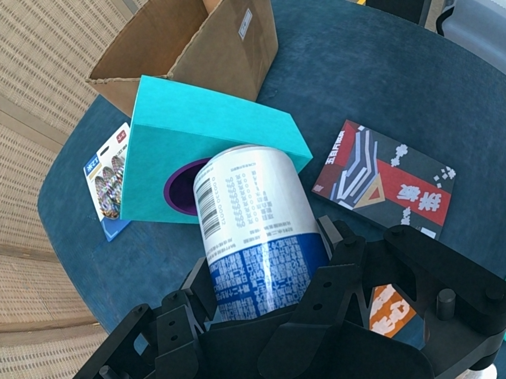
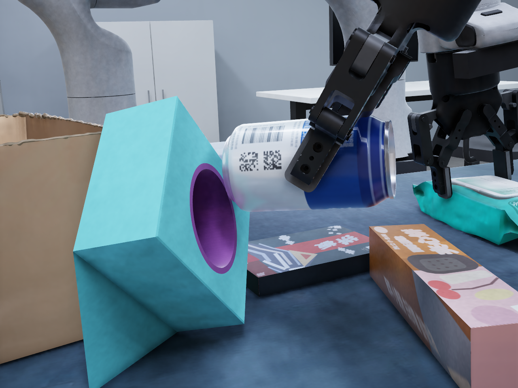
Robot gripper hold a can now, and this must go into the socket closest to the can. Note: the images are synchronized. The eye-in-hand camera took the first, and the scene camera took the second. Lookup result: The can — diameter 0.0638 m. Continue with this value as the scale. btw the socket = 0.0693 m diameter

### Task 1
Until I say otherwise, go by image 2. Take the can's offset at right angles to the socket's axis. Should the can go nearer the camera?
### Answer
Yes
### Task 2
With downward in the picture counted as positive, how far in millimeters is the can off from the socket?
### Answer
-31.9 mm
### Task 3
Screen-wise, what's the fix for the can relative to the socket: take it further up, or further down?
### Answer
Take it further down on the screen.
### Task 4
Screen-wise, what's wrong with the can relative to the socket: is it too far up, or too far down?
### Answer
It's too far up on the screen.
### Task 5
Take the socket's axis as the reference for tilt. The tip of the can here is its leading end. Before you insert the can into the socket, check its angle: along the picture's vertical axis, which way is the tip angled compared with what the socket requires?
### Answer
Up
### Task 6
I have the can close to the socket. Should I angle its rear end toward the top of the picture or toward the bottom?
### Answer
Top
